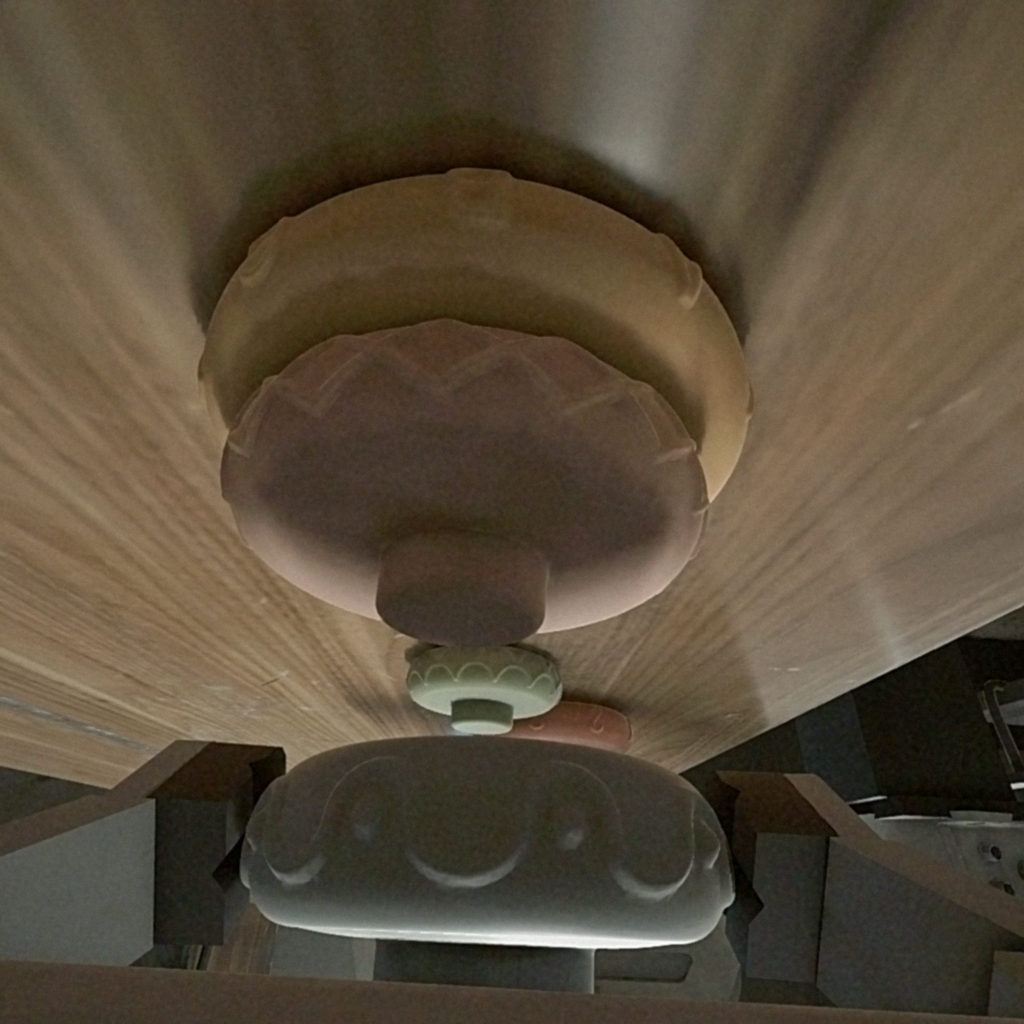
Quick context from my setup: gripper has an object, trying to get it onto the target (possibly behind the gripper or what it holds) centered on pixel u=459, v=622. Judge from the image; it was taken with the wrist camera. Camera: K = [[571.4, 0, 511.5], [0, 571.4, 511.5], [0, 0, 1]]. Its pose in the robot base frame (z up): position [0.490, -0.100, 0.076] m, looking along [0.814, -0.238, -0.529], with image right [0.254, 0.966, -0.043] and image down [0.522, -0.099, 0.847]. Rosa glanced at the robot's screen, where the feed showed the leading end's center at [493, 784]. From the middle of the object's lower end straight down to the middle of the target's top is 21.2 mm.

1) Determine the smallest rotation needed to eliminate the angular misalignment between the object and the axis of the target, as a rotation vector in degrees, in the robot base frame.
[2, 4, 0]

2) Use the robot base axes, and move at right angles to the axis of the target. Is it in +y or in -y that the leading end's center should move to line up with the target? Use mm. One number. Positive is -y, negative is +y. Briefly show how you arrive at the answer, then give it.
Move right ≈ -6.7 mm, along [0.32, 0.95, 0.00]
Move away from the camera ≈ -6.9 mm, along [0.95, -0.32, 0.00]
y: -6.7 × 0.95 + -6.9 × -0.32 = -4.2 mm
Final answer: 4.2

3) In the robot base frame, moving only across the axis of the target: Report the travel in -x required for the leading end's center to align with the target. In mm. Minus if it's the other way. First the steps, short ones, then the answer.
Move right ≈ -6.7 mm, along [0.32, 0.95, 0.00]
Move away from the camera ≈ -6.9 mm, along [0.95, -0.32, 0.00]
x: -6.7 × 0.32 + -6.9 × 0.95 = -8.7 mm
Final answer: 8.7

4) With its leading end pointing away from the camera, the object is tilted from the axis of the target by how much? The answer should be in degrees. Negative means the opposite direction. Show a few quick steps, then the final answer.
If it were straight, the object would be seen about 84° from end-on
It's seen about 79° from end-on
Its tail end leans 84 - 79 = 5° toward the camera, so its leading end points away from the camera
Final answer: 5

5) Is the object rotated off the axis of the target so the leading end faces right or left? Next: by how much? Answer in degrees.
0°

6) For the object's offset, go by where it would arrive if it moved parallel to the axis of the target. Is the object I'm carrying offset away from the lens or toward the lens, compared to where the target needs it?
It's offset away from the lens.

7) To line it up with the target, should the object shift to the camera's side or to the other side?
the camera's side

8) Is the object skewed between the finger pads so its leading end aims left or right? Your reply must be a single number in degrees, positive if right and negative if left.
-1

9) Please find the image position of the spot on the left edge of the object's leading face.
[297, 773]

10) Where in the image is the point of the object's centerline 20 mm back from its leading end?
[484, 962]

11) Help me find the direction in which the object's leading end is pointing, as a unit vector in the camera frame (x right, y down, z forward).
[0.04, -0.80, 0.60]

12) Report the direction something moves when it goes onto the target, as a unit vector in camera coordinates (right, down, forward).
[0.04, -0.85, 0.53]

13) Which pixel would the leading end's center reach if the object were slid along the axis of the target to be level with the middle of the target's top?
[501, 640]
